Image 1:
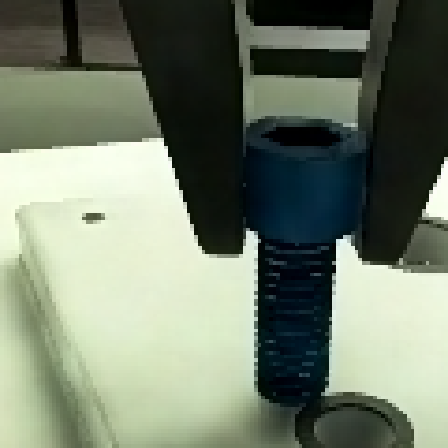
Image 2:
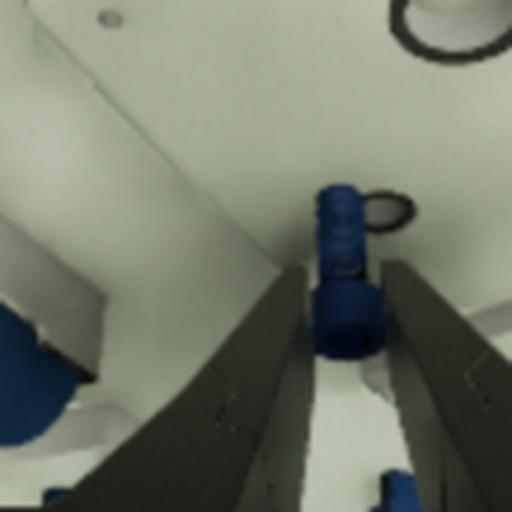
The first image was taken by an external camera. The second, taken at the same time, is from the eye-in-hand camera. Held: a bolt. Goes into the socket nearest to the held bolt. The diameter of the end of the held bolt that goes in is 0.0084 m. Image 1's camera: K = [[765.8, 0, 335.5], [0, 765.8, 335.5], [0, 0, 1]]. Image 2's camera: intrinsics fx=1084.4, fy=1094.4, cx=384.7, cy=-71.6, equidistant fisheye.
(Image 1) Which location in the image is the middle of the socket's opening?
(354, 428)

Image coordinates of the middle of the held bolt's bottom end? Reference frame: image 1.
(291, 386)

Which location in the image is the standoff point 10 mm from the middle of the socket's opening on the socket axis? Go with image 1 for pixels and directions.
(363, 352)

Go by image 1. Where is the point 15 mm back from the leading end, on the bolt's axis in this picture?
(298, 268)

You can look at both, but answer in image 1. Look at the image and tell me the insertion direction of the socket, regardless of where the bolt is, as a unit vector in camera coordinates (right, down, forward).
[-0.08, 0.84, 0.54]

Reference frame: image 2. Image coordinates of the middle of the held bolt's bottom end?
(339, 198)

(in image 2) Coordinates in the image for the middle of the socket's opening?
(380, 213)

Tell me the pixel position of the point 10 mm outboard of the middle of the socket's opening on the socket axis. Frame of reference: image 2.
(384, 260)

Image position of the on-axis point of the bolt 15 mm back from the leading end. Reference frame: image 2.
(344, 270)

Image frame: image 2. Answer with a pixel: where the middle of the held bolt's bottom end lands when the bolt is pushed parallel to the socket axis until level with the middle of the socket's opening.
(339, 195)

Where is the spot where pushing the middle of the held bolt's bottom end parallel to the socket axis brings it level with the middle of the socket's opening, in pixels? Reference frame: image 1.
(291, 391)

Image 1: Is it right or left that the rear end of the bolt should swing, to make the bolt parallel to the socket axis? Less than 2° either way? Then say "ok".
ok

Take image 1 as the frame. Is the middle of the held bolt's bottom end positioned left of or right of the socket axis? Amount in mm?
7.4 mm left

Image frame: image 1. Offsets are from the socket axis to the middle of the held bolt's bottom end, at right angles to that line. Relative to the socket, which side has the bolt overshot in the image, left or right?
Left

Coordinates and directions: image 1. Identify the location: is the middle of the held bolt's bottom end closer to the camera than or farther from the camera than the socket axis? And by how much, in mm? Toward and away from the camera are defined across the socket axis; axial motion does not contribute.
5.6 mm farther

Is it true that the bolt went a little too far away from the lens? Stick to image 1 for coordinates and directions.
Yes

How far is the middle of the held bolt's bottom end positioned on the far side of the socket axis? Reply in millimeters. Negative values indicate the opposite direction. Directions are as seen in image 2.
-6.3

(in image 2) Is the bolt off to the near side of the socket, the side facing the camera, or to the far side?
near

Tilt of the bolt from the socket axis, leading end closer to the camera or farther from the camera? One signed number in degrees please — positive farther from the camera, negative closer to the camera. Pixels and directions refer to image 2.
1
